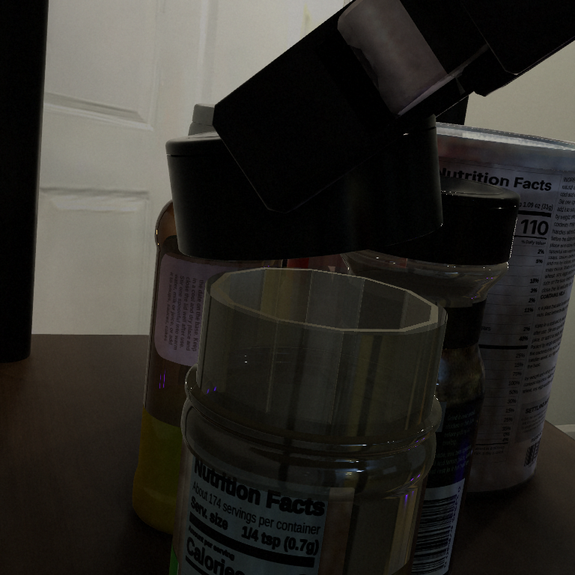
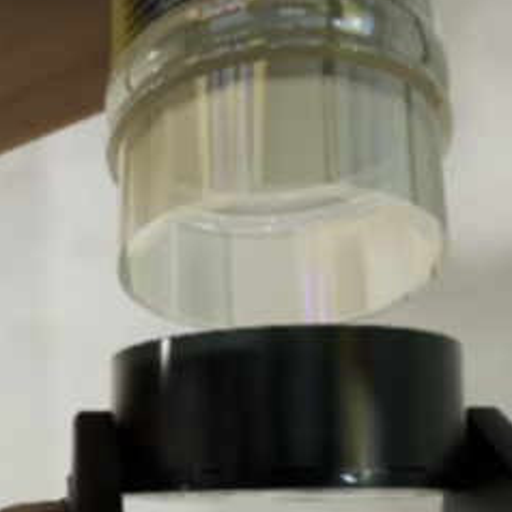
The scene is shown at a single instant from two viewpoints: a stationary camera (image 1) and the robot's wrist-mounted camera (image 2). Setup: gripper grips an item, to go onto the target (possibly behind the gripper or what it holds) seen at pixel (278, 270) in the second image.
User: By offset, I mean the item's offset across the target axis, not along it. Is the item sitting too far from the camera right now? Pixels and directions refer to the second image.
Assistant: Yes
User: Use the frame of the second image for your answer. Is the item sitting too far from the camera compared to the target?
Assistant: Yes
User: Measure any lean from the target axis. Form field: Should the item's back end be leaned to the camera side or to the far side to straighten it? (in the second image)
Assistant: The back end should be leaned 13° to the camera side.
